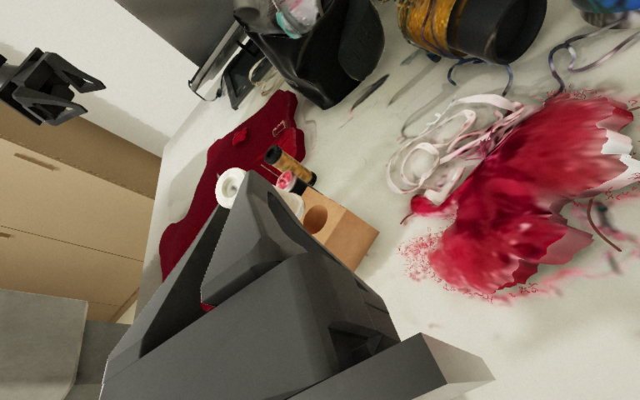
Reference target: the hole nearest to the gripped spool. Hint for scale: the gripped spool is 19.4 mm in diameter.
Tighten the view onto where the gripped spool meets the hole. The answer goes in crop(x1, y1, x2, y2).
crop(200, 120, 360, 280)
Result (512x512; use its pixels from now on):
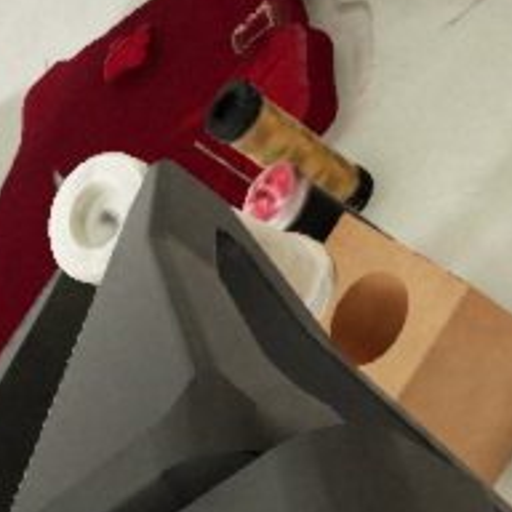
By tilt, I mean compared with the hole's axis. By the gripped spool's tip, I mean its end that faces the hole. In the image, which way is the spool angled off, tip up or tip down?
Tip up
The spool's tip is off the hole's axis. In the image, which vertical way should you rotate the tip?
Down
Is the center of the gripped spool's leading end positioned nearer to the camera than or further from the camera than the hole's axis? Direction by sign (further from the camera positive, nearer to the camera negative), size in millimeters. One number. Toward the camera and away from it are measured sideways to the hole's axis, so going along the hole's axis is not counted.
-2.0
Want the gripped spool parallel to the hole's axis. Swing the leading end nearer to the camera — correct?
Yes
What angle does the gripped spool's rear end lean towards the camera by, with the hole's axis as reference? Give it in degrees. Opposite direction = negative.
20.9
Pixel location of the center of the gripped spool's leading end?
(297, 284)
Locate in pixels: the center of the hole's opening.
(368, 317)
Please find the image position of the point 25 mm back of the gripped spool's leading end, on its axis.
(225, 259)
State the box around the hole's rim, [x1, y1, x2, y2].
[329, 270, 408, 366]
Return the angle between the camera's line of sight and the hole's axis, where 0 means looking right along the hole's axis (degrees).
47.6
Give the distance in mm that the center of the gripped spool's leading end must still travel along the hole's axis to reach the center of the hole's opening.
23.3 mm
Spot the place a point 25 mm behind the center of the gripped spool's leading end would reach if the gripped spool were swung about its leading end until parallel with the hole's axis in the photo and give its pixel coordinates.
(203, 230)
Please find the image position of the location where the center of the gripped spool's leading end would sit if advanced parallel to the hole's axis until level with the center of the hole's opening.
(370, 326)
